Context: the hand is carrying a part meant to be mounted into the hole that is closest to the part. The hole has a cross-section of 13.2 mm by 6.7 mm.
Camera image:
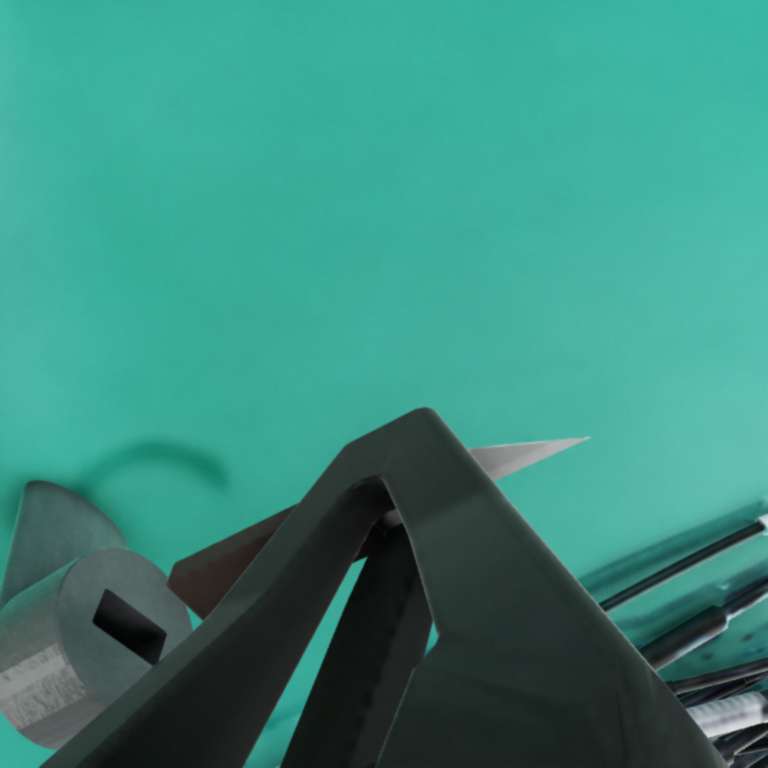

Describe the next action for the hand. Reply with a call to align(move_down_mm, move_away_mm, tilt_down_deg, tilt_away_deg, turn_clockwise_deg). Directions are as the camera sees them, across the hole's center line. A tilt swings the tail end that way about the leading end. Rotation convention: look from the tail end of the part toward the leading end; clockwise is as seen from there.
align(0.1, 0.3, -2, -3, -3)

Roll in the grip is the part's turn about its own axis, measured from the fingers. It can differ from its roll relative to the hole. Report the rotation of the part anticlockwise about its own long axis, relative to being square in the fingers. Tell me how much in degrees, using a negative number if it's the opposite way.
0

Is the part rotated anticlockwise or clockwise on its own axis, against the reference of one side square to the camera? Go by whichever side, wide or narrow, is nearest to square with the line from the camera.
Anticlockwise
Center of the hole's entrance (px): [131, 627]
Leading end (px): [187, 597]
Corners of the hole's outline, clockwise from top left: [105, 587], [167, 632], [156, 668], [91, 622]
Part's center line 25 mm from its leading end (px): [321, 534]
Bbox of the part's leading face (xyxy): [160, 566, 212, 628]
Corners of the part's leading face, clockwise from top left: [167, 566], [212, 608], [206, 628], [160, 585]
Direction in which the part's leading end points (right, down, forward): [-0.83, 0.43, 0.36]

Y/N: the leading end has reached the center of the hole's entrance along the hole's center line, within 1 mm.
No
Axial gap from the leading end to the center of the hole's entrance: 12.7 mm
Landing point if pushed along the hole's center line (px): [129, 628]
